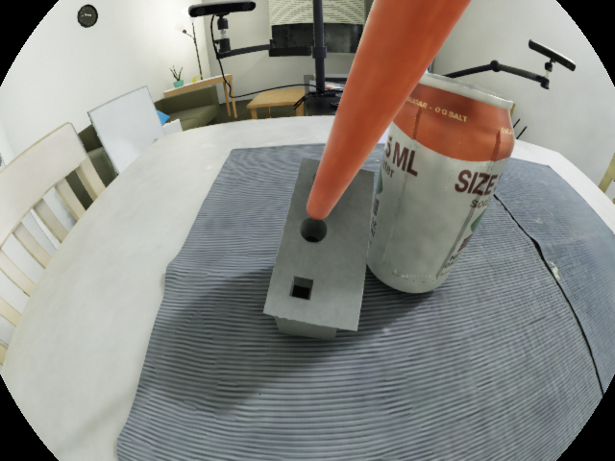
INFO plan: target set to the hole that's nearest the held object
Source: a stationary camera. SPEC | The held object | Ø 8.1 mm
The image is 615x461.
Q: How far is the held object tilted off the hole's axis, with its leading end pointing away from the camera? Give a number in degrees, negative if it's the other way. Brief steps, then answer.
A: Leading end at [317, 208]
30 mm back along its center line: [337, 168]
If it were straight, that would be at [329, 149]
The difference has a component of 16.5 px closer to the camera
At about 3.32 px/mm, that's 16.5 / 3.32 = 5.0 mm
Its rear end leans asin(5.0 / 30) = 10° that way, so its leading end points farther from the camera
=> 10
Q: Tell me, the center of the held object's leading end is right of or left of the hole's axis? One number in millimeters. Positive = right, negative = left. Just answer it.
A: 0.1
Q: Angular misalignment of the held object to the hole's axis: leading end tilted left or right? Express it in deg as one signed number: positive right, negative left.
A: -5
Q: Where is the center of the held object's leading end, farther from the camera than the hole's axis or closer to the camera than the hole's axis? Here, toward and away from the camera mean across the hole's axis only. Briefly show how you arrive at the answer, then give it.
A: Leading end at [317, 208], hole at [313, 229]
Gap along the axis ≈ 7.9 mm
Pushed straight in, it lands at [316, 218]
Its miss has a component of 11.1 px farther from the camera
Scale that way ≈ 2.49 px/mm
Offset = 11.1 / 2.49 = 4.5 mm
=> Farther
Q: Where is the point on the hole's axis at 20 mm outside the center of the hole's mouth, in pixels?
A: [318, 202]
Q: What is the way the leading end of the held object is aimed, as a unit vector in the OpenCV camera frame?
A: [-0.10, 0.21, 0.97]
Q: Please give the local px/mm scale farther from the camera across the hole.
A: 2.5
